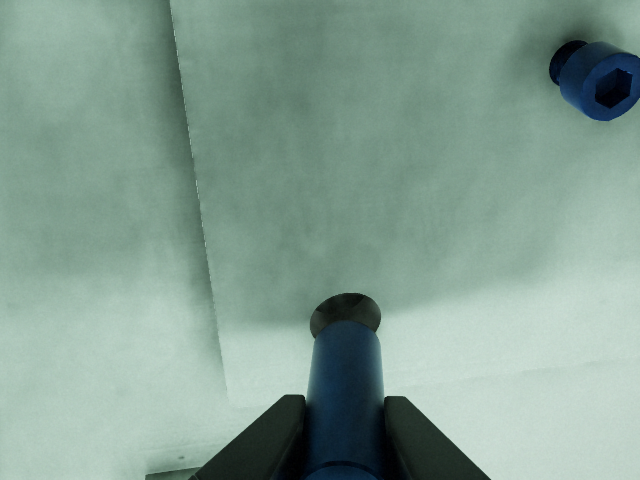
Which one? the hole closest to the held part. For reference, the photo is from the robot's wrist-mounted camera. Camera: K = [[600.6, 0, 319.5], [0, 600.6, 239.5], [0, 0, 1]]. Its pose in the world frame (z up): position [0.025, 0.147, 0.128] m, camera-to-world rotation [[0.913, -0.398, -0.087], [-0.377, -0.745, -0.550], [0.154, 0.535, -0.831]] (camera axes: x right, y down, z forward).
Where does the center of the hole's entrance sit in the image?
[345, 321]

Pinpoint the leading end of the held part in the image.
[347, 349]

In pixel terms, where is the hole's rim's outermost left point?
[310, 331]

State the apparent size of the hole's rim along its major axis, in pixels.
72

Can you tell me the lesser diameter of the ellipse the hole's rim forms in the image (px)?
54

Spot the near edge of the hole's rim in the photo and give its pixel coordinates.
[338, 294]

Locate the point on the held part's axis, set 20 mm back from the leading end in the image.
[345, 397]

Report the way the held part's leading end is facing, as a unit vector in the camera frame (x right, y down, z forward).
[0.06, -0.33, 0.94]

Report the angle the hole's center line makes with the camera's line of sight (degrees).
42

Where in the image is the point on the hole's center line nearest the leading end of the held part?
[349, 335]

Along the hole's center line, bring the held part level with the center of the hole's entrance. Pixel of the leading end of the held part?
[343, 335]

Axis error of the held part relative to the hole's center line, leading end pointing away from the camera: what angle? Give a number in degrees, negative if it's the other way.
16

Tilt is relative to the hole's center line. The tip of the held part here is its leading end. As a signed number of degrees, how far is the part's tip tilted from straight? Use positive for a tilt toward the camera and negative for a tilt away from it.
-16°

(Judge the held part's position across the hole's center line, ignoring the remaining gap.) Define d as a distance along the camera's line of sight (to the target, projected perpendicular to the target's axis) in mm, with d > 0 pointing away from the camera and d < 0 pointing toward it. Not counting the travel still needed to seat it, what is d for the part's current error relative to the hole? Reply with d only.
3.9

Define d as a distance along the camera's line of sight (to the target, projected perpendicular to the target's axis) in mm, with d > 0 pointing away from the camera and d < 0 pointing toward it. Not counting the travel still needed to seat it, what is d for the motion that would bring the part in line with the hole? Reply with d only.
-3.9

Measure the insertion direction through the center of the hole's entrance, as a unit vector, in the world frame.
[0.00, 0.00, -1.00]

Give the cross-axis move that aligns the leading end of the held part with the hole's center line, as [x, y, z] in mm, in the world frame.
[2.1, 3.6, 0.0]

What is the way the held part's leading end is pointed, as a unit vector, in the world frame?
[0.10, -0.30, -0.95]

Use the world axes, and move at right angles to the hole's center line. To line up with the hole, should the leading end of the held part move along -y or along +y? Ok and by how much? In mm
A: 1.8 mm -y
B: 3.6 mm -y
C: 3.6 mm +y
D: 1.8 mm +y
C

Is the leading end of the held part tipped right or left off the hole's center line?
Right

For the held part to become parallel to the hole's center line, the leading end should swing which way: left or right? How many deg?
8 degrees left
